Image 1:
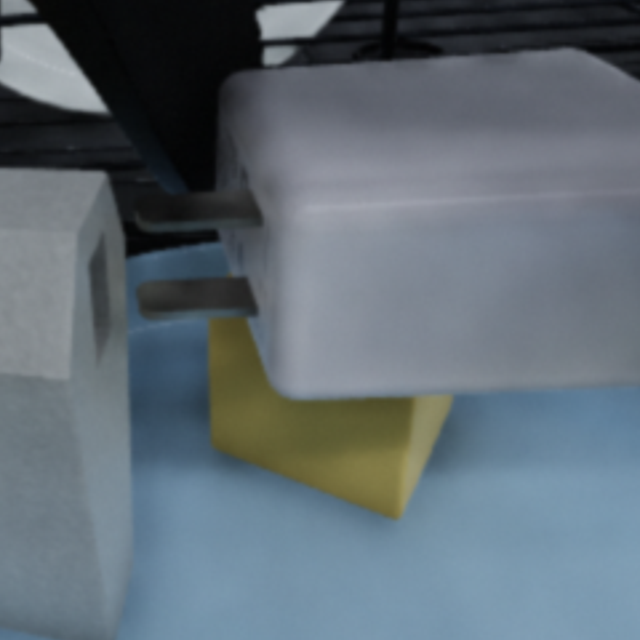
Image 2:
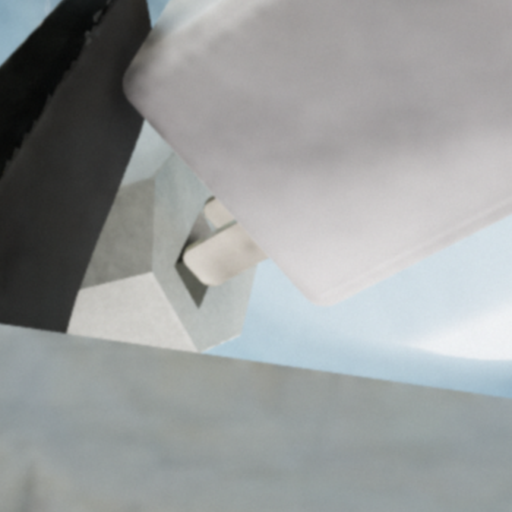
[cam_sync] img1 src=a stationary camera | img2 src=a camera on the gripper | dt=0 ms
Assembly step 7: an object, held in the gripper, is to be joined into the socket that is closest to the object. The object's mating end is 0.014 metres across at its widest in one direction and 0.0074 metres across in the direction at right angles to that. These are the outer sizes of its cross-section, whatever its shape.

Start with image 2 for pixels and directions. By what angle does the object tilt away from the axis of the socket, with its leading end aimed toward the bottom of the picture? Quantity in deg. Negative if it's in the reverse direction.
13
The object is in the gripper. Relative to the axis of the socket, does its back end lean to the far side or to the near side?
Near side
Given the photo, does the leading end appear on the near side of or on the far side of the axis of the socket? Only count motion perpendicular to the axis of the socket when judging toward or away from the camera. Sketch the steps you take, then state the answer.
Image 2: leading end at [204, 246], socket at [199, 258]
Image 1: leading end at [137, 258], socket at [100, 299]
Let g be the gap along the axis, d the offset away from image 2's camera, and s the offset downward in image 2
s ≈ -1.7 mm
In image 2 it looks 1.1 mm out along the axis: 0.89 g + 0.46 d = 1.1
In image 1 it looks -5.3 mm across the axis (down is positive): 1.0 d + 0.06 s = -5.3
Solving: g = 3.9 mm, d = -5.2 mm
Final answer: Near side
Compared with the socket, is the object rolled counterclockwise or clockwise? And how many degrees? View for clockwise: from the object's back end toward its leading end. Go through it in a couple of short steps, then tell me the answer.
Across its leading end, its midline runs from [188, 229] to [219, 262]
Matched to the socket, that would run from [188, 229] to [219, 262]
So it's rolled about 0°
Final answer: 0°
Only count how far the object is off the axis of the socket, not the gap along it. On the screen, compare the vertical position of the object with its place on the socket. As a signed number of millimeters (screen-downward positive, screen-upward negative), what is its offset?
-1.7 mm
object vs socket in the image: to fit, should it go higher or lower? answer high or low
low
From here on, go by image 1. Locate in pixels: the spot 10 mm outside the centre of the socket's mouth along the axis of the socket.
[182, 305]
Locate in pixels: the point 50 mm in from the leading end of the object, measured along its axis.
[557, 237]
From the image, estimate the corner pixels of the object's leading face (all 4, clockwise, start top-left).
[133, 195], [138, 223], [140, 321], [135, 290]
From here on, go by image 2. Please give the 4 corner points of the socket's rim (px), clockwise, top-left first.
[200, 209], [223, 251], [198, 309], [174, 266]
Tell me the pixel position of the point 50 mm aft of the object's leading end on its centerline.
[483, 84]
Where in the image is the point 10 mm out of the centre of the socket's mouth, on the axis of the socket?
[256, 244]
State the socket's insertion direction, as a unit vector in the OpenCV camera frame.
[-0.87, 0.24, 0.42]
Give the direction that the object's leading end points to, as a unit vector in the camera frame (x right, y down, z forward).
[-0.74, 0.45, 0.50]
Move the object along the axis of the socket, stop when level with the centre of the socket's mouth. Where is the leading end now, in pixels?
[181, 251]
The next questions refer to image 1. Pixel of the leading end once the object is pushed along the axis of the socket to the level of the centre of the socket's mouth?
[105, 256]
